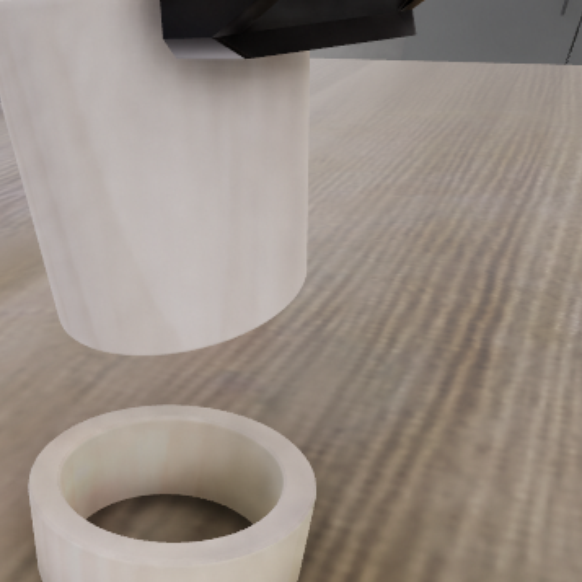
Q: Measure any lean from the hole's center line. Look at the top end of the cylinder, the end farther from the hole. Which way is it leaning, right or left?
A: Left

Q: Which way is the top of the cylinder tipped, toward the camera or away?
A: toward
